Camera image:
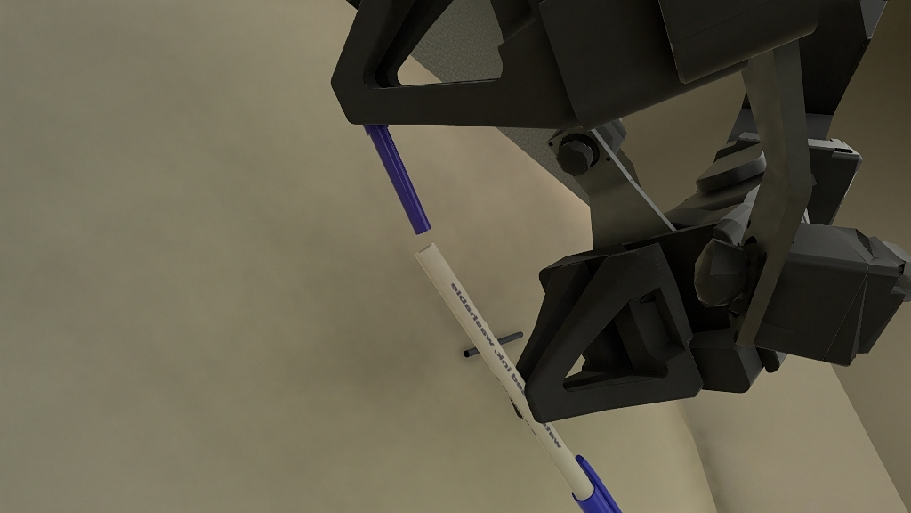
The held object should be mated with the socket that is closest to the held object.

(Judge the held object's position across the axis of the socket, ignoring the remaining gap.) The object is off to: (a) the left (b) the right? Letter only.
b

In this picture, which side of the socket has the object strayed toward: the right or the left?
It has strayed toward the right.

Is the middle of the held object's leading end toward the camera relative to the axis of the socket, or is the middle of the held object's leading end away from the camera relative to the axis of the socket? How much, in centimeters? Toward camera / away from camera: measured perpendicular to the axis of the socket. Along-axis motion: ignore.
Can't tell exactly from this view: probably between 1.30 cm toward and 0.20 cm away. A closer look or another angle would help.

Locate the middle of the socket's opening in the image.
[424, 249]

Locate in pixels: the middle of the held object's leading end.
[423, 231]

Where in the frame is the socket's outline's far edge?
[423, 248]

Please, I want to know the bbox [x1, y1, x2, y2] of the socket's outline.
[416, 243, 432, 254]

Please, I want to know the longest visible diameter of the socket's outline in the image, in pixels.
19 px

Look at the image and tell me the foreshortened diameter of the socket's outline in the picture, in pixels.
2 px

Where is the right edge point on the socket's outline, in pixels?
[432, 243]

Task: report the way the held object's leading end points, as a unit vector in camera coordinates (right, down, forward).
[0.39, 0.89, 0.25]

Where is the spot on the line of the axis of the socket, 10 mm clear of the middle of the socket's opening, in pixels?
[408, 225]

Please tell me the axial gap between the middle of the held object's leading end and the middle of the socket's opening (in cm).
0.57 cm

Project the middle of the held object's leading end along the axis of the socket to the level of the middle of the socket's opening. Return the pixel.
[432, 244]
